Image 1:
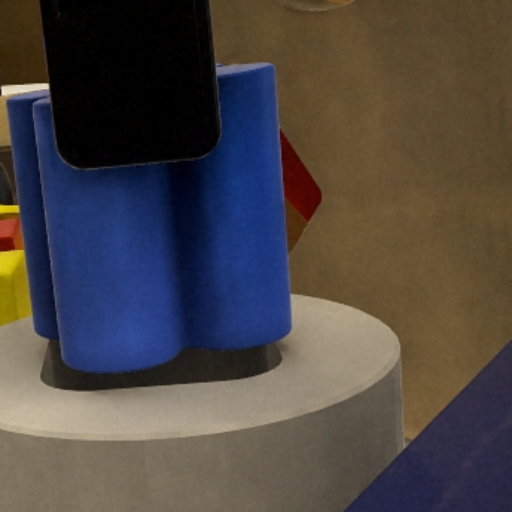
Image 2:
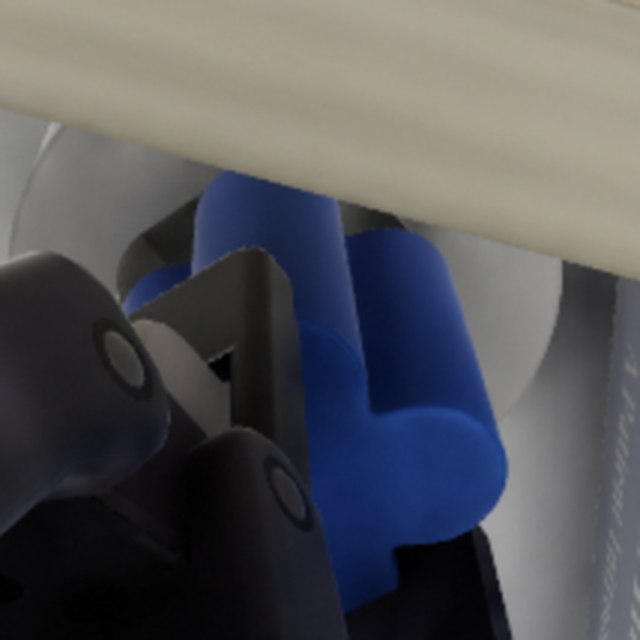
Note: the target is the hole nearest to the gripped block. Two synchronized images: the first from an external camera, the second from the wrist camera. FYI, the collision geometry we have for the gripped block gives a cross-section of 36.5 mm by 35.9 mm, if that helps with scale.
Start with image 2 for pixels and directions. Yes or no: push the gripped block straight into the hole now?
No. Twist the gripped block 19° clockwise, as seen from its back end. Then push it straight in.
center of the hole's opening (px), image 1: [156, 348]
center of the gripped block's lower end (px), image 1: [156, 328]
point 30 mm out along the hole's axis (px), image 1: [138, 167]
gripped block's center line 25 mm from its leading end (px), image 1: [141, 178]
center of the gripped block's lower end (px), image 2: [284, 304]
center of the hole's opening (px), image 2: [283, 295]
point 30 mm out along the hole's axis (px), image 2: [287, 421]
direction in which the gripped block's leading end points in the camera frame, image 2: [0.01, -0.48, 0.88]
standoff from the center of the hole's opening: 3.3 mm
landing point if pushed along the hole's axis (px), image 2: [283, 292]
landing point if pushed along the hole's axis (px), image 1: [158, 347]

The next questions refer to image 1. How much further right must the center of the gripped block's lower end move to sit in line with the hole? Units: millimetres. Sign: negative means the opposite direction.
-0.3

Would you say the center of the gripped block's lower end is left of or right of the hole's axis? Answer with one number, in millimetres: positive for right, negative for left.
0.3

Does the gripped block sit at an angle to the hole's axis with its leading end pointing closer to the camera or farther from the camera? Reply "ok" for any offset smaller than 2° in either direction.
ok

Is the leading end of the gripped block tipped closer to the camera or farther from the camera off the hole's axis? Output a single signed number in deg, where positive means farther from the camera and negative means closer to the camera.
1
